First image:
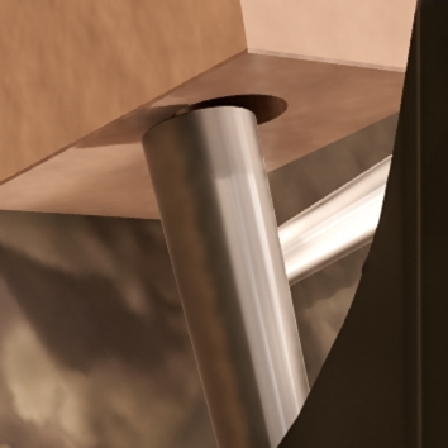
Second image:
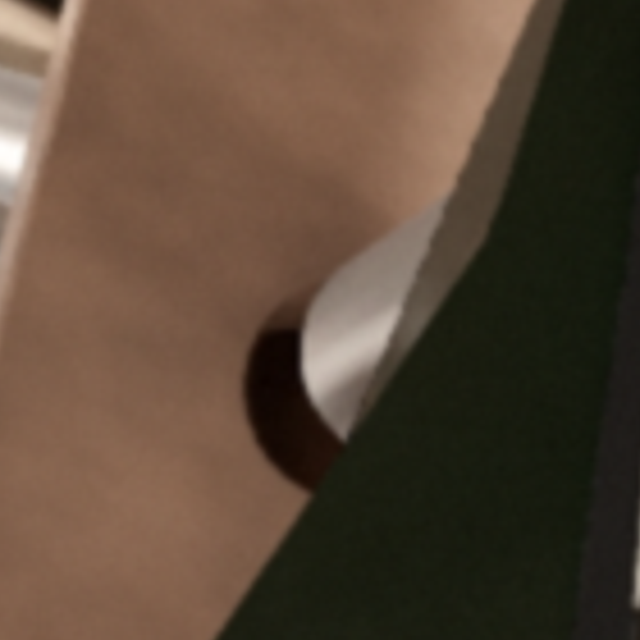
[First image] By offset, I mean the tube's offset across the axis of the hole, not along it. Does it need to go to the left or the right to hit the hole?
right
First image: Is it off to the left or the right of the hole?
left
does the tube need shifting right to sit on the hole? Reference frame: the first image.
yes
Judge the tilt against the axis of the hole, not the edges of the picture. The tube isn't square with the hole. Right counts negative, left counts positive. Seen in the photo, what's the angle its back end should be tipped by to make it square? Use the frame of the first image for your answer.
4°
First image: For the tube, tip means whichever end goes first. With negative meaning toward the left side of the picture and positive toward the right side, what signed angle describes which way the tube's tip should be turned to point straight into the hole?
+4°
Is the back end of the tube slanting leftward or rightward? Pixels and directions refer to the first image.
It slants rightward.
